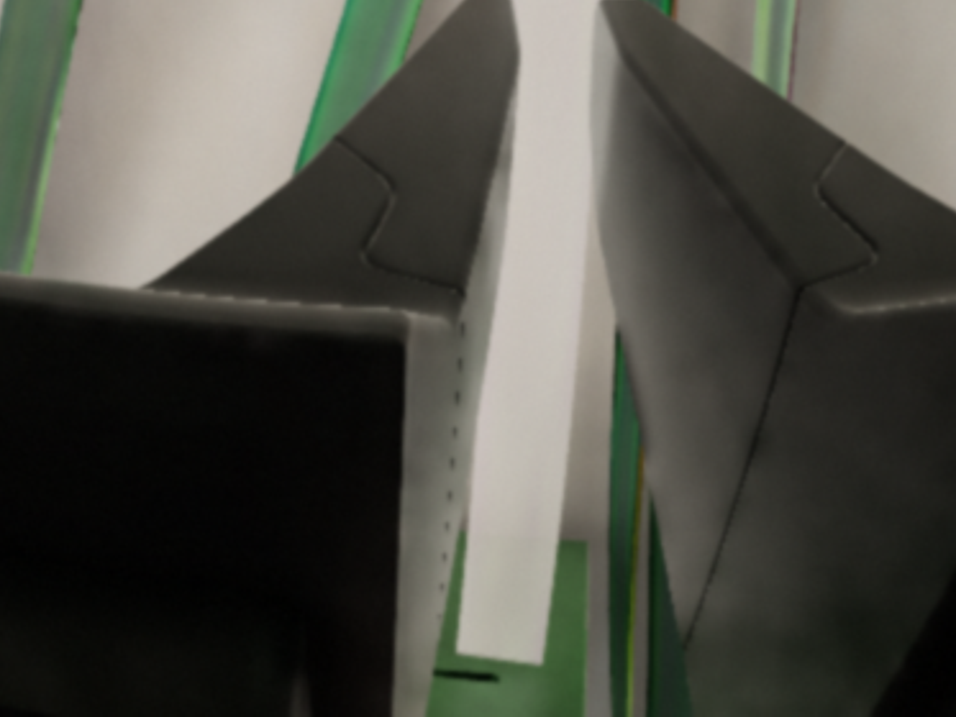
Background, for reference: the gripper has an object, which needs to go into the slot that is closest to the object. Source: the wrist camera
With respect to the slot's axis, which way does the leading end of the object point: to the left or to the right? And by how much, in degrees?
1° left
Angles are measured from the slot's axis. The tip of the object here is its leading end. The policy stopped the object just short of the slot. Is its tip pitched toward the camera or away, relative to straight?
Its tip is pitched away from the camera.
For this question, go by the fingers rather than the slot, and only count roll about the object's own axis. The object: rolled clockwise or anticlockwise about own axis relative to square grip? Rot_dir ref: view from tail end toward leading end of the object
Clockwise
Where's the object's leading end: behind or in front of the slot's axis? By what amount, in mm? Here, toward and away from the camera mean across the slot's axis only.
2.5 mm behind
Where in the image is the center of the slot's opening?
(448, 673)
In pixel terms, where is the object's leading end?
(498, 658)
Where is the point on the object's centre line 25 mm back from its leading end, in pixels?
(525, 459)
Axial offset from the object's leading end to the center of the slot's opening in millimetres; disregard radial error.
0.8 mm
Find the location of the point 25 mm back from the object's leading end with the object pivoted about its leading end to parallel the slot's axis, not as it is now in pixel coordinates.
(522, 456)
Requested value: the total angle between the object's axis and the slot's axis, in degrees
2
